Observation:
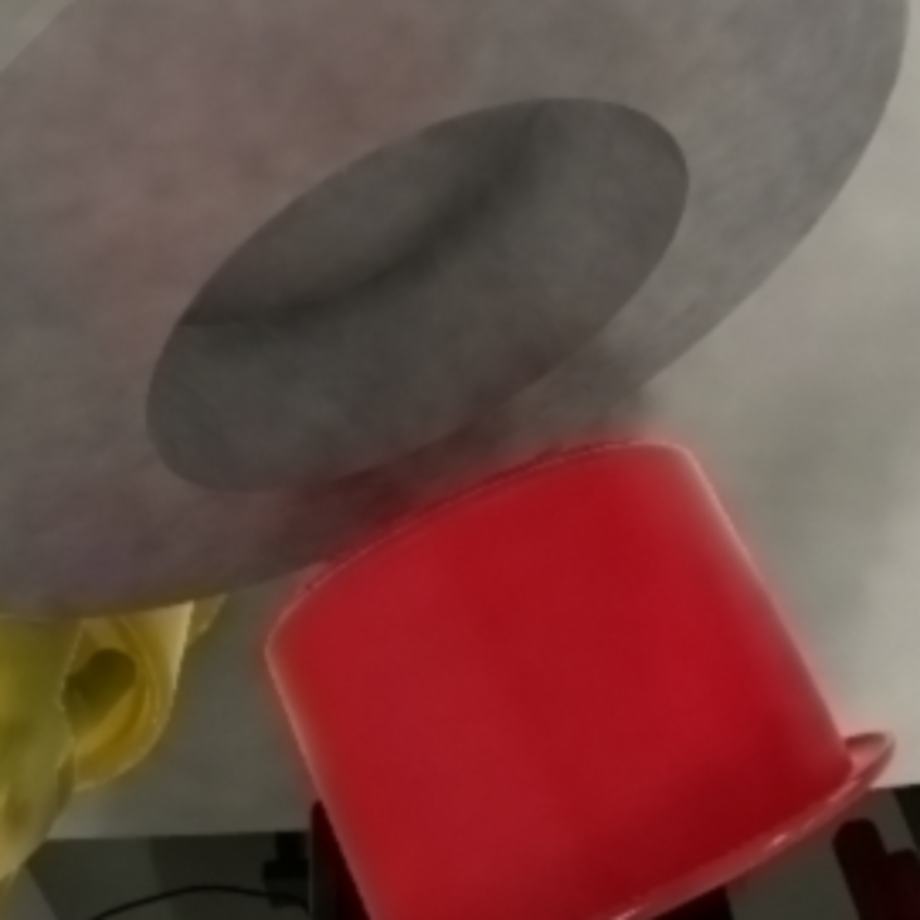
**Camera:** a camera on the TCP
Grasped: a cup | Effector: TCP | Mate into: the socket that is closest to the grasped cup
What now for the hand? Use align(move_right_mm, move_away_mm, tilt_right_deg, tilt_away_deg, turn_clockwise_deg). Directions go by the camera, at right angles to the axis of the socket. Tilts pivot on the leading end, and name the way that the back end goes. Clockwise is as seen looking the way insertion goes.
align(8.4, -26.9, 4, -1, 0)

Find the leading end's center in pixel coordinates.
(475, 546)

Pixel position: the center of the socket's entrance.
(432, 323)

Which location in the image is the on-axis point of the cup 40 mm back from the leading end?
(615, 849)

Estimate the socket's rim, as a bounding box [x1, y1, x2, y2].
[146, 98, 687, 492]

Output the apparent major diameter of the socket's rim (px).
607 px

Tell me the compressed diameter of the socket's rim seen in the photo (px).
283 px

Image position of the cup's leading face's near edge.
(433, 495)

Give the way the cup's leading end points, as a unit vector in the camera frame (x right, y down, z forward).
[-0.41, -0.90, 0.11]

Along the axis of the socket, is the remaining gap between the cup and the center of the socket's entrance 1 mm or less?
no

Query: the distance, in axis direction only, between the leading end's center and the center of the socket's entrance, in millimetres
15.5 mm

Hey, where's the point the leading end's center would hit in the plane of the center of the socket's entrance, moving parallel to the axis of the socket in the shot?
(416, 443)

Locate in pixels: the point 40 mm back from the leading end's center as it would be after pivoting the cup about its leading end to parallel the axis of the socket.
(635, 839)

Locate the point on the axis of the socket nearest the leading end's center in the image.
(508, 447)
